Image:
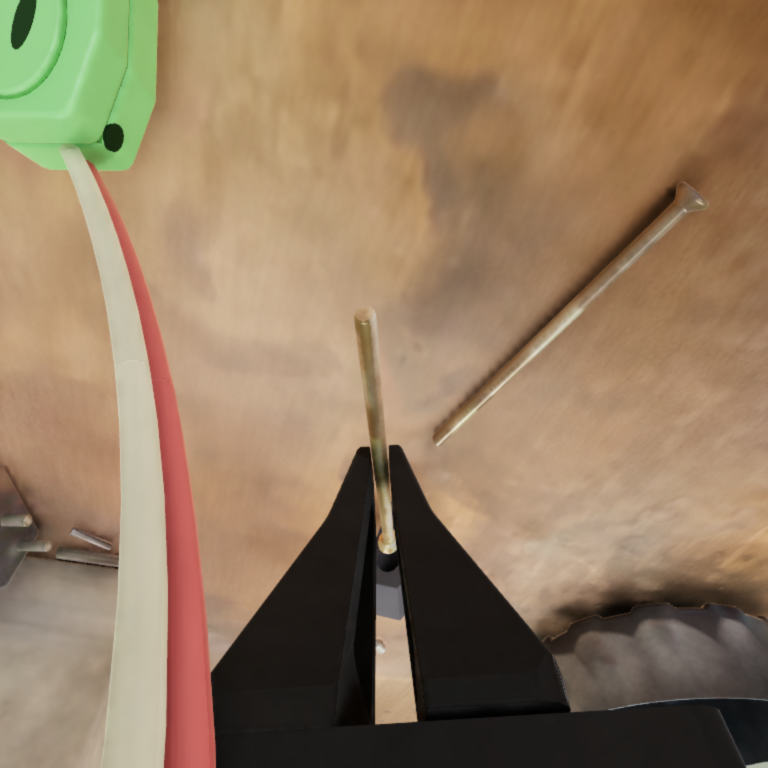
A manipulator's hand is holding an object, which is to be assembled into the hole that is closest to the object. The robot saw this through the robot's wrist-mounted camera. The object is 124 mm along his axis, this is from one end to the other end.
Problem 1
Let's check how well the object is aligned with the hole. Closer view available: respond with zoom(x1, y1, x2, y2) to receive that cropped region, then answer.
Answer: zoom(340, 440, 490, 590)
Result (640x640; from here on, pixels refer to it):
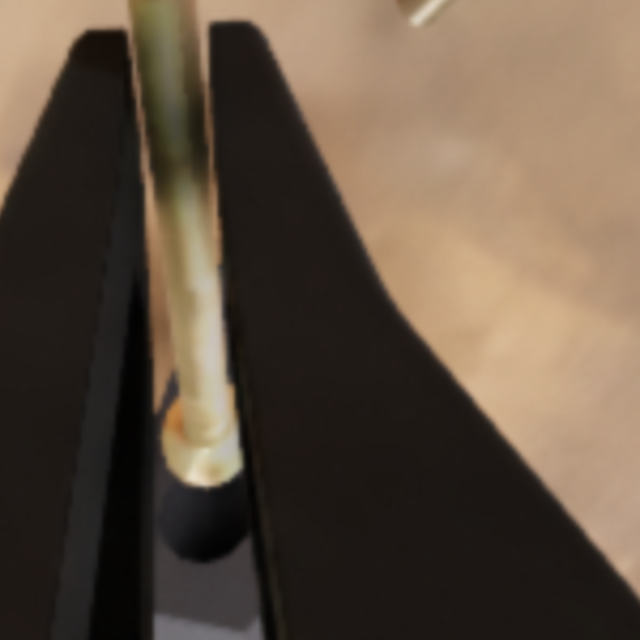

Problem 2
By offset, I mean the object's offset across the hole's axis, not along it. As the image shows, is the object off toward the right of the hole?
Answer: Yes

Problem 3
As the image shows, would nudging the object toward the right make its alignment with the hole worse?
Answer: Yes

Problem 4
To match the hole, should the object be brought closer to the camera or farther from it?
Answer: Farther

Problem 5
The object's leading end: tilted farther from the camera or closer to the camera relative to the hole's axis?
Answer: farther
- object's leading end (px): [208, 438]
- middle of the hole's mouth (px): [206, 513]
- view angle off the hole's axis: 29.5 deg
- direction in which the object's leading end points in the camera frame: [0.04, 0.58, 0.81]
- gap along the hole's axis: 19.0 mm
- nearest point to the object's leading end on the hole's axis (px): [194, 403]
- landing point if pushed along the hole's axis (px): [219, 547]
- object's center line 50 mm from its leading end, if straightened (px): [172, 65]
